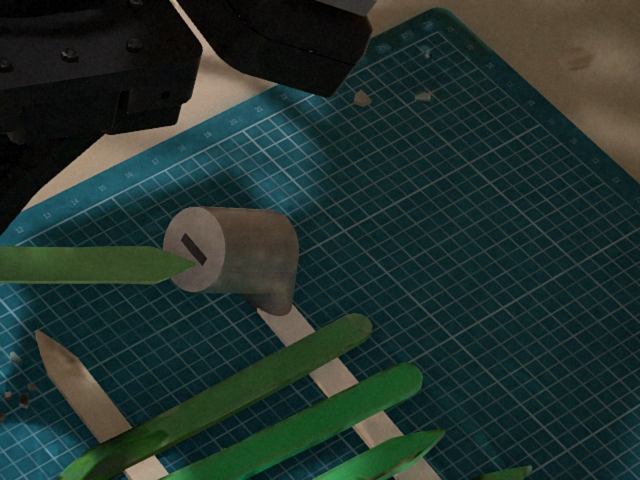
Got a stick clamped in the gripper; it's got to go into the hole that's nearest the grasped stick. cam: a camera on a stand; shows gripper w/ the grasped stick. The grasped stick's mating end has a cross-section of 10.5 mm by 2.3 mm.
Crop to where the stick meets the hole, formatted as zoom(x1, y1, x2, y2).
zoom(60, 190, 260, 390)
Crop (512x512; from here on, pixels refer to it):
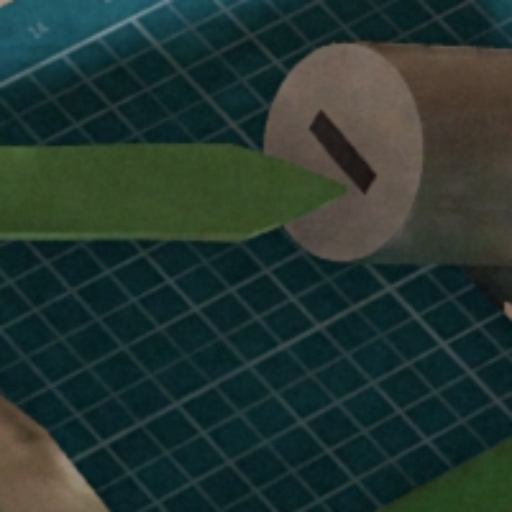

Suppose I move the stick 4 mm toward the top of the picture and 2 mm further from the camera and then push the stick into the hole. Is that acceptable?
No. Swing the stick's tail end 11 degrees nearer to the camera, pivoting on its leading end. Twist it 27 degrees anticlockwise, as seen from its tail end. Then make that move, and guide it straight in.
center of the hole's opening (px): (342, 152)
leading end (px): (342, 192)
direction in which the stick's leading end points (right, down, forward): [0.77, 0.01, 0.63]
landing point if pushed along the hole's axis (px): (354, 192)
